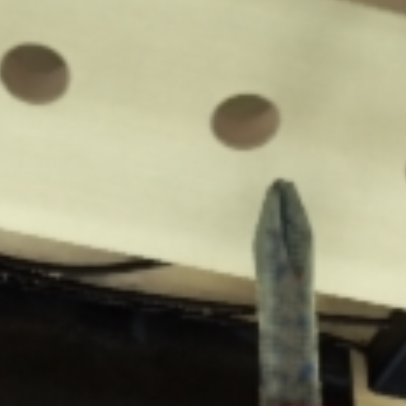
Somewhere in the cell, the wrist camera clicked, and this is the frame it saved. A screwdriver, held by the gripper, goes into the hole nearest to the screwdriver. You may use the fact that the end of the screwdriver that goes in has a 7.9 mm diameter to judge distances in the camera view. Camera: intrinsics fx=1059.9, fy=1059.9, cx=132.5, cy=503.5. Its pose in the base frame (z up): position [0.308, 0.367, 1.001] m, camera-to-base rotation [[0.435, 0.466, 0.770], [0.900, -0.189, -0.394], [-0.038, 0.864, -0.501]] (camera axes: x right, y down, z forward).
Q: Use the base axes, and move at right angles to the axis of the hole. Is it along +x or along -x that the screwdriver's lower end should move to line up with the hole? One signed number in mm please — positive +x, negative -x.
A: -6.7

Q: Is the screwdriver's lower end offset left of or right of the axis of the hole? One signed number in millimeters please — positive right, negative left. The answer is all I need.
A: 6.3

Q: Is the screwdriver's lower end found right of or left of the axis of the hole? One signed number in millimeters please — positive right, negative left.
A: 6.3

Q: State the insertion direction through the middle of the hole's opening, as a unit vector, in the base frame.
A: [0.00, 0.00, -1.00]

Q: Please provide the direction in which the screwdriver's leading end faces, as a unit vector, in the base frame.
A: [-0.15, 0.05, -0.99]

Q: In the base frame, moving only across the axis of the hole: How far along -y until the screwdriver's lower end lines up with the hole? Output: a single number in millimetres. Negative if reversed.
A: 4.4

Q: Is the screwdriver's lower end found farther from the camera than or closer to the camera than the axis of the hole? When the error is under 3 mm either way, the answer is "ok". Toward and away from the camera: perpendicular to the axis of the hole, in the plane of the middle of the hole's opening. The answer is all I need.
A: farther

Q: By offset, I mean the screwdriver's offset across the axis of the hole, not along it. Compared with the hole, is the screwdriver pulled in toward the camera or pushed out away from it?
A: Pushed out

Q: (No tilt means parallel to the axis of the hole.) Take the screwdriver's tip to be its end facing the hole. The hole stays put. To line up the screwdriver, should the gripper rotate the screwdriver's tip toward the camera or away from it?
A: Rotate the tip 9° away from the camera.

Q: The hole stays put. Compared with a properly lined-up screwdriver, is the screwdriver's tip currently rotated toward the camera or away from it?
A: The tip is rotated 9° toward the camera.
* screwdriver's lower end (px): (281, 185)
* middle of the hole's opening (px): (245, 122)
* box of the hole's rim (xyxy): [212, 96, 277, 148]
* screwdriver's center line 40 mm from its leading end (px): (289, 376)
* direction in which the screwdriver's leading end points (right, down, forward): [0.02, -0.93, 0.36]
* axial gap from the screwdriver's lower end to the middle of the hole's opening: 11.8 mm
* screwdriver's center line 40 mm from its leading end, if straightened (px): (289, 355)
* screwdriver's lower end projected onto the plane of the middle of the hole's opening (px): (279, 141)
